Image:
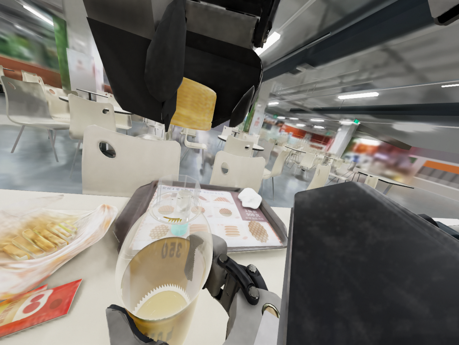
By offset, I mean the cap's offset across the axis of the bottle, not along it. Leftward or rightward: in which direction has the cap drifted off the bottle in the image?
Leftward
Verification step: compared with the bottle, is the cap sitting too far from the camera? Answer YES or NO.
YES
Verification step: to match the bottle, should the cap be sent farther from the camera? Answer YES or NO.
NO
